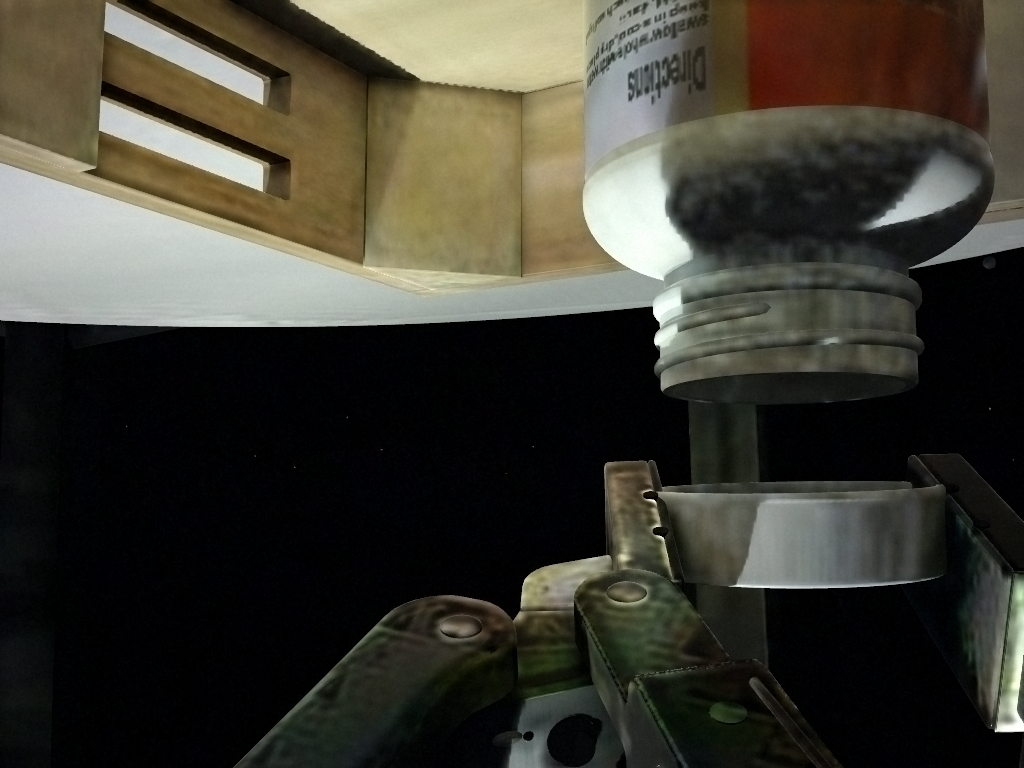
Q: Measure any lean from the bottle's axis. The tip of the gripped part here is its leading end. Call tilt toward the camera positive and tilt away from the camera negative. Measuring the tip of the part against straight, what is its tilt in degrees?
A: +5°

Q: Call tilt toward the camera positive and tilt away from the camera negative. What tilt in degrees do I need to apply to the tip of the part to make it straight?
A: -5°
